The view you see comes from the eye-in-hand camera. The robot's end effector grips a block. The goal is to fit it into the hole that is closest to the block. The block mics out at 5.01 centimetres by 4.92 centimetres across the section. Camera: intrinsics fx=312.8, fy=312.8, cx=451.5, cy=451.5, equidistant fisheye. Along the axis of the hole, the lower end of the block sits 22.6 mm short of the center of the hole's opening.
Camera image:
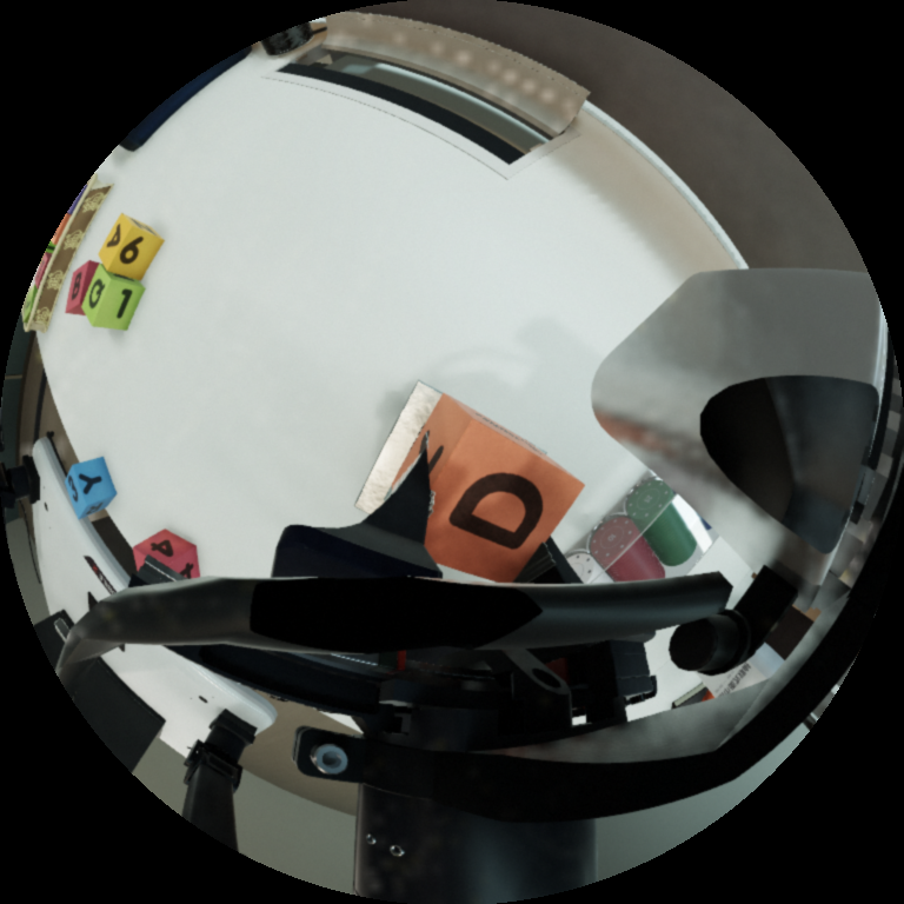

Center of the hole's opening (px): (444, 483)
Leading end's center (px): (462, 462)
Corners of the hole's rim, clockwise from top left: (425, 420), (508, 466), (462, 540), (383, 500)
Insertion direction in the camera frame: [-0.03, -0.18, 0.98]
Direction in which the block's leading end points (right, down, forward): [-0.19, -0.33, 0.92]
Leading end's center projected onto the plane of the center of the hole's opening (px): (459, 453)
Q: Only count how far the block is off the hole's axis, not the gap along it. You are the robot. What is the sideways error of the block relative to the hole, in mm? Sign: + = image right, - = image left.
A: +8.1 mm
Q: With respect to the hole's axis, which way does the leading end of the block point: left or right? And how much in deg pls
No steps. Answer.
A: Left, 9 degrees
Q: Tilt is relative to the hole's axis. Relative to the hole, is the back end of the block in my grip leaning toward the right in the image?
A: Yes
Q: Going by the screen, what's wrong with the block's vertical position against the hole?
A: It's high
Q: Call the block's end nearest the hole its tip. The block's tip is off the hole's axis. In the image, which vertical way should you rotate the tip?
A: Down
